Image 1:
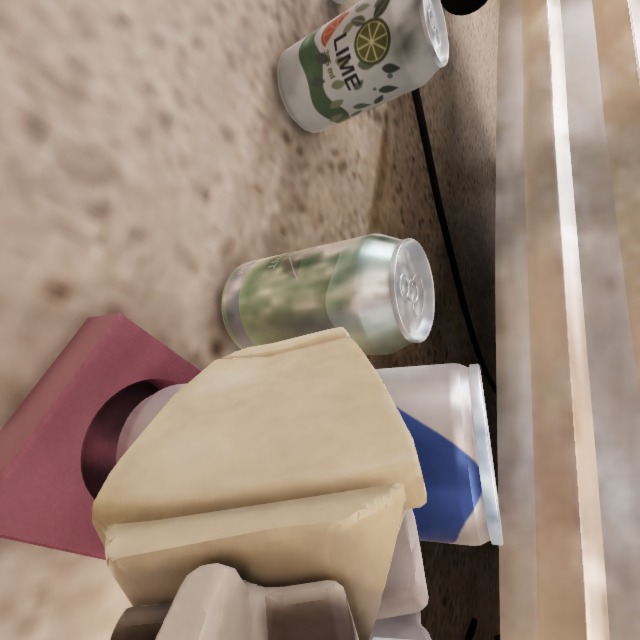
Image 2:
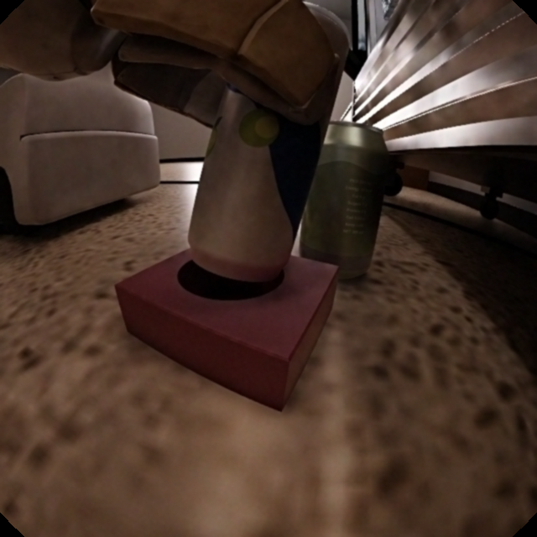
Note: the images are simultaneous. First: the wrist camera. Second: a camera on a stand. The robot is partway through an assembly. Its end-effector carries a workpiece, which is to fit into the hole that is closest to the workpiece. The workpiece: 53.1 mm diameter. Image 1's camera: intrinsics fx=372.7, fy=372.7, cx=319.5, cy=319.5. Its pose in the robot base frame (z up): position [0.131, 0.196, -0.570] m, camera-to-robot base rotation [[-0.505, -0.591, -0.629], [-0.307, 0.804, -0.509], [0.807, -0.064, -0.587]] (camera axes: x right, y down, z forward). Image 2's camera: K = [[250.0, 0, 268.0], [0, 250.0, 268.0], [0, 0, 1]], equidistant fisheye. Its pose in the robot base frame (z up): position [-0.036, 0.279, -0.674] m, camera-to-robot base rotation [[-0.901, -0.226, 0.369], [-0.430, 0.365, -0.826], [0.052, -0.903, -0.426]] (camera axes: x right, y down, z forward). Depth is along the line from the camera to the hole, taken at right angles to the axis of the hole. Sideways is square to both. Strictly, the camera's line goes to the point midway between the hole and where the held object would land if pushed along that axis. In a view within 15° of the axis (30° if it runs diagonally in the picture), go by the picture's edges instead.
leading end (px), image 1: (162, 445)
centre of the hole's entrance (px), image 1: (151, 443)
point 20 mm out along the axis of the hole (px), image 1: (177, 449)
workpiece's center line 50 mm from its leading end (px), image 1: (258, 446)
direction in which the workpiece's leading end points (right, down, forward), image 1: [-0.91, 0.13, 0.38]
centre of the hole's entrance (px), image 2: (230, 271)
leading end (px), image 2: (234, 262)
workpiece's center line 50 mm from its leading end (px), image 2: (259, 168)
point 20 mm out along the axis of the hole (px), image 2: (230, 235)
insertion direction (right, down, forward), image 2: [-0.05, 0.90, 0.43]
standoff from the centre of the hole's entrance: 5 mm
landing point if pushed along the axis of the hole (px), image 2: (234, 272)
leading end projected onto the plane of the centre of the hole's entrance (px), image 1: (156, 444)

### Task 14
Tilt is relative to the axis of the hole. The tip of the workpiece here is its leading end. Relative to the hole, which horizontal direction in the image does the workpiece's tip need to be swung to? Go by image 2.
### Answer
Right

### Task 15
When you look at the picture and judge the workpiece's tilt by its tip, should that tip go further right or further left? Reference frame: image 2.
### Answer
The tip should go further right.

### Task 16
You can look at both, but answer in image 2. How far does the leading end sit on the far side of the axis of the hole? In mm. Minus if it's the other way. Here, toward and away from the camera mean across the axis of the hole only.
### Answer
-1

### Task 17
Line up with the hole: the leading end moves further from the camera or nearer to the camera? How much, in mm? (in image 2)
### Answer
further, 1 mm

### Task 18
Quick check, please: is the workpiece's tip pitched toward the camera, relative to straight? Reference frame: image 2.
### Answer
Yes

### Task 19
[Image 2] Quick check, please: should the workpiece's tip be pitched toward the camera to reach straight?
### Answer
No
